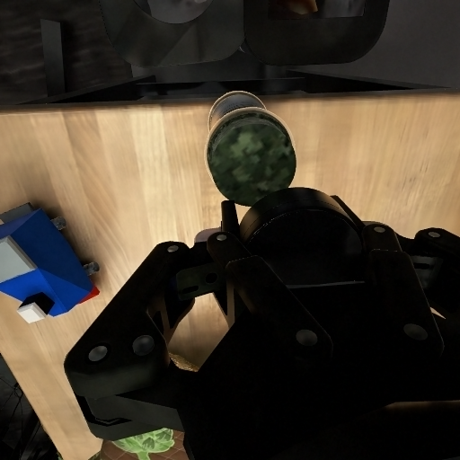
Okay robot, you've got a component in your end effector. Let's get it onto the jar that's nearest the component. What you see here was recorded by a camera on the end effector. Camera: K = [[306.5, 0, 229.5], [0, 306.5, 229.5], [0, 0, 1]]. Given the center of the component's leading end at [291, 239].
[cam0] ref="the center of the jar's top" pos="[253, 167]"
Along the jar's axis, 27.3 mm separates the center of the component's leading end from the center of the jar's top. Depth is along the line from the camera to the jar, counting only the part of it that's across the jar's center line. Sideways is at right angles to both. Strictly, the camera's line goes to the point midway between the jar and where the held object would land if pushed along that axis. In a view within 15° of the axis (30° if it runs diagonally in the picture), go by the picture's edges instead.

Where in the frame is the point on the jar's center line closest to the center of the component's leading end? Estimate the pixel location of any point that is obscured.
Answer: [261, 188]

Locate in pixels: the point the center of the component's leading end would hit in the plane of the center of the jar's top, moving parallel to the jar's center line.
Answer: [280, 212]

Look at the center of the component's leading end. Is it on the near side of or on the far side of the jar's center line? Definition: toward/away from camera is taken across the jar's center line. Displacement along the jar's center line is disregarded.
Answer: far side

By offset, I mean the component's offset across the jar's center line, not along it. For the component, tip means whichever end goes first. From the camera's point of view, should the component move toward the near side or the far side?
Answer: Toward the near side.

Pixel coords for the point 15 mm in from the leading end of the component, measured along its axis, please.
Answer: [299, 257]

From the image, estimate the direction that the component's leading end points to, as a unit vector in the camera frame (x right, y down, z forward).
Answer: [-0.04, -0.49, 0.87]

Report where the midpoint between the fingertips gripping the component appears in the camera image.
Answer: [277, 211]

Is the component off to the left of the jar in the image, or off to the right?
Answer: It's off to the right.

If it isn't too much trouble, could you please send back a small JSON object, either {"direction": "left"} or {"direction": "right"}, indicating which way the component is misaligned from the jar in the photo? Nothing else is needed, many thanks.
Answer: {"direction": "right"}

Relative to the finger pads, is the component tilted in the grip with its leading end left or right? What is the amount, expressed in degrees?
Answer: 0°
